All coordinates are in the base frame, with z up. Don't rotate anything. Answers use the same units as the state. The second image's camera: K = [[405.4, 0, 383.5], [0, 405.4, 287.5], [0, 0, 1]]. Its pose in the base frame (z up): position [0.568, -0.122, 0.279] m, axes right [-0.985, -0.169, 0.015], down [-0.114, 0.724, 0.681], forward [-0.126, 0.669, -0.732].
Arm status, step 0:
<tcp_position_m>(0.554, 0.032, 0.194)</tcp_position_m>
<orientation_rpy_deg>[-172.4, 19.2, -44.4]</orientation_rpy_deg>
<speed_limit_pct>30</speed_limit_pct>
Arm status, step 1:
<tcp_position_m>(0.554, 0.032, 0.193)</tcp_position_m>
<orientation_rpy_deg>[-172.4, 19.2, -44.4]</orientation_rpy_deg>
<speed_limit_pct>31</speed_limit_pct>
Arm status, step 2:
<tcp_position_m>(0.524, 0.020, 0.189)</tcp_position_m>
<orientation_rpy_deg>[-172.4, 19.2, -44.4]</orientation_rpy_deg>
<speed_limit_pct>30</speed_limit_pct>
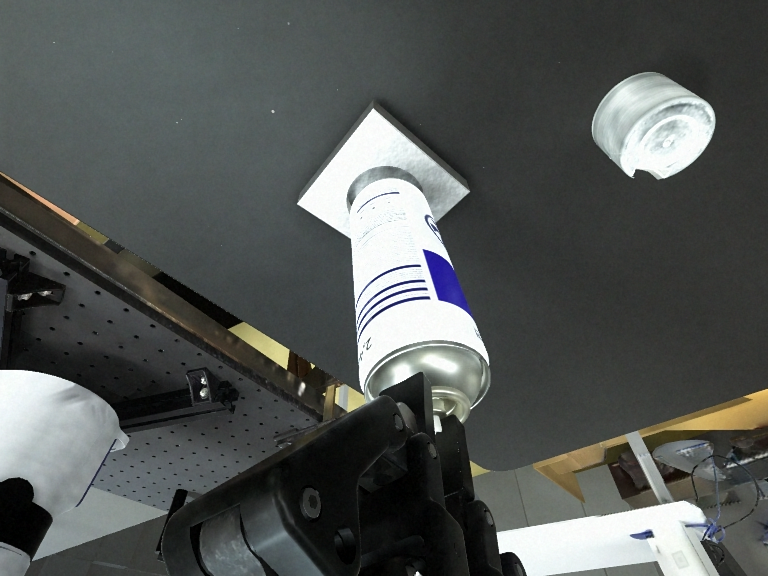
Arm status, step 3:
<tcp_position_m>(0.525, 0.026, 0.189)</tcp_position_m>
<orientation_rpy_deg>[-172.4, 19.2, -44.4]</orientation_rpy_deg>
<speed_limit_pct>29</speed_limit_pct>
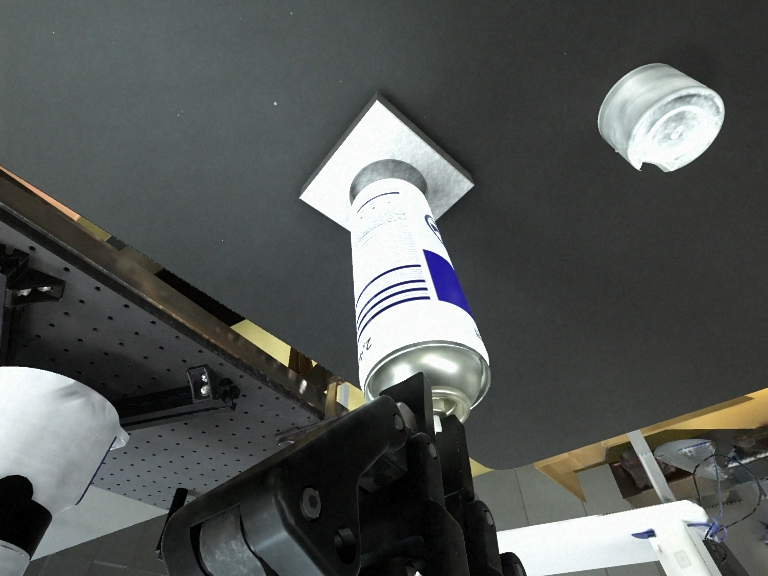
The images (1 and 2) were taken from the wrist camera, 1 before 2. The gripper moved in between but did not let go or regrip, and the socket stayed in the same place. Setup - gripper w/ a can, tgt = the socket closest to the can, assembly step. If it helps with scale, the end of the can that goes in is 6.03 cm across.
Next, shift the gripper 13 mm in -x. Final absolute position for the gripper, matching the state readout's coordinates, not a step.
(0.512, 0.026, 0.189)

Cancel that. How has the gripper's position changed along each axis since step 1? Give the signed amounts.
(-0.029, -0.006, -0.004)

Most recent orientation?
[-172.4, 19.2, -44.4]

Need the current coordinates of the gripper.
(0.525, 0.026, 0.189)

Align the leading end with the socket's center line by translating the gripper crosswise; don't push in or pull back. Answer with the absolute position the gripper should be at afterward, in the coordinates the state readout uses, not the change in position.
(0.525, 0.026, 0.189)
